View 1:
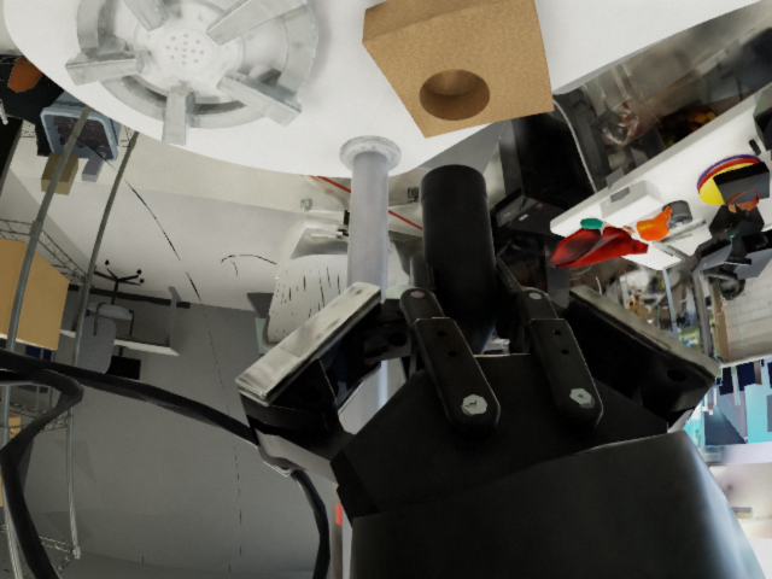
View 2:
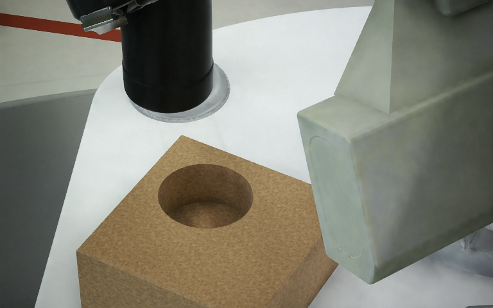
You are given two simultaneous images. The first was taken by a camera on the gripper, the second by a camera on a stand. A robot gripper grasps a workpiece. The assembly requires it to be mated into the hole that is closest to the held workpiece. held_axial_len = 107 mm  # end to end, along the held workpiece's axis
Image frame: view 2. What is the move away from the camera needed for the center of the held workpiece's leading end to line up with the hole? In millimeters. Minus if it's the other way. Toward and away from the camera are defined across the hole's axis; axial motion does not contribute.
-20.8
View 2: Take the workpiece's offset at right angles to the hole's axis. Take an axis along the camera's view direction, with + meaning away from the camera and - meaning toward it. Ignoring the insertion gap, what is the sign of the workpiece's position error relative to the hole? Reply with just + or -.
+
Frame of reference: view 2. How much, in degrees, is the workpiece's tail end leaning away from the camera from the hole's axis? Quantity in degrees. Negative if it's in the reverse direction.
0
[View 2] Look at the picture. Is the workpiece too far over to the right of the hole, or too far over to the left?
left
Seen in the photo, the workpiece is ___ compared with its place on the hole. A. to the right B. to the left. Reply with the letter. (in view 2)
B
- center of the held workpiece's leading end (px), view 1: (452, 181)
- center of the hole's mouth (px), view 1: (454, 96)
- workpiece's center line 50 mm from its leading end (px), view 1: (460, 279)
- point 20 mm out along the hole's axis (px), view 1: (459, 126)
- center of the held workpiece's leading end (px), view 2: (168, 87)
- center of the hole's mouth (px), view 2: (205, 195)
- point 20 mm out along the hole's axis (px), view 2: (205, 154)
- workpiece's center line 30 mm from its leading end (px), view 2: (166, 21)
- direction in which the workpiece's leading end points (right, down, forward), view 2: [0.00, 0.74, 0.67]
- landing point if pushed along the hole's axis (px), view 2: (171, 158)
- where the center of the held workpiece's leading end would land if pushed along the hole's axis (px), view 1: (447, 128)
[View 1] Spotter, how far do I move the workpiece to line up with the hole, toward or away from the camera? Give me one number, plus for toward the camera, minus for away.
+23.5 mm
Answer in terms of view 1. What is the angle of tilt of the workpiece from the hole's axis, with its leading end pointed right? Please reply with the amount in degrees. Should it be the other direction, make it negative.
0
